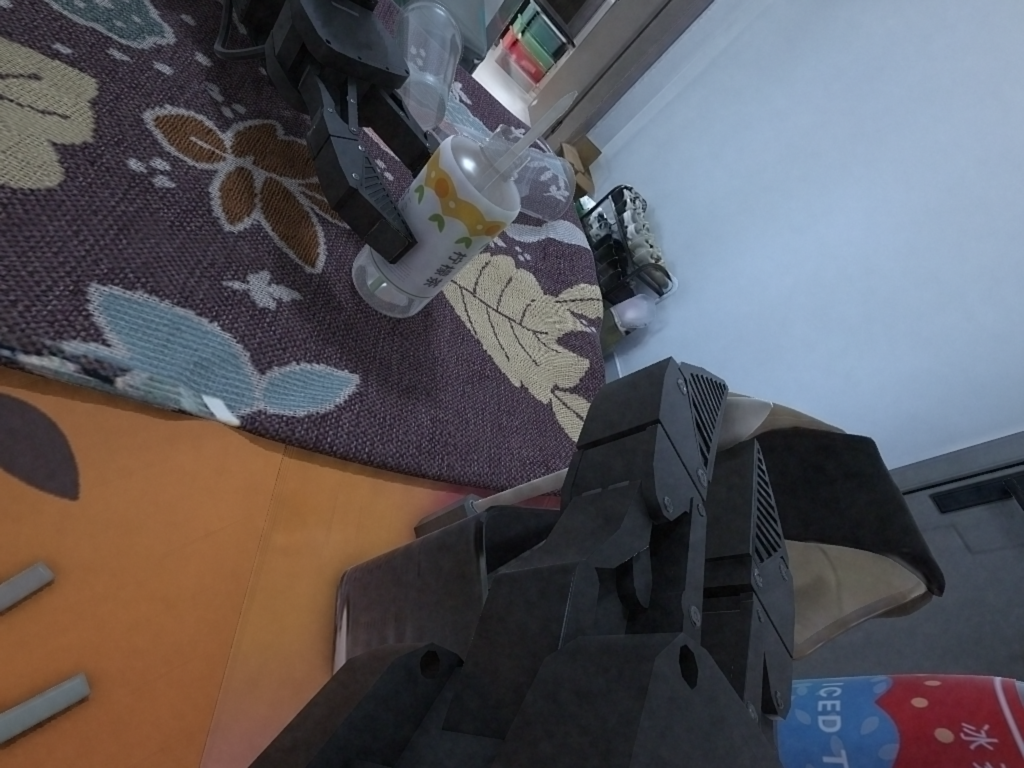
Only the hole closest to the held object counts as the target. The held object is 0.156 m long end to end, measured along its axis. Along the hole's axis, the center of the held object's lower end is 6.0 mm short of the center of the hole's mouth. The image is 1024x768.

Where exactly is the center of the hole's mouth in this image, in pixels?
(476, 508)
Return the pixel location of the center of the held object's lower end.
(476, 508)
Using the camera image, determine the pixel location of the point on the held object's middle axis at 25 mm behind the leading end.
(509, 497)
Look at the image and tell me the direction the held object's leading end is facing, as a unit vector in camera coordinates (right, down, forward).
[-0.73, 0.40, 0.55]
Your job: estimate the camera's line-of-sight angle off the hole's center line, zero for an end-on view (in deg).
42
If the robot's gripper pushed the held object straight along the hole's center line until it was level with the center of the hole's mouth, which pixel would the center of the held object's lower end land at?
(470, 511)
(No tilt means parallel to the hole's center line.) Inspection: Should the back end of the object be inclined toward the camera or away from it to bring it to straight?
The back end should be inclined 4° toward the camera.
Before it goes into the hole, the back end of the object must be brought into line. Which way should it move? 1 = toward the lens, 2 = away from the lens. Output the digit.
1
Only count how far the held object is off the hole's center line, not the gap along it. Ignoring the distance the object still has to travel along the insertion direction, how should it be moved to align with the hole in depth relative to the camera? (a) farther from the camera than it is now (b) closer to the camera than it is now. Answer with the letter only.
a
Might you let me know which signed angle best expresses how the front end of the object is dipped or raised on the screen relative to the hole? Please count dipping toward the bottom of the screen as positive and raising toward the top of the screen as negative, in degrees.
-4°
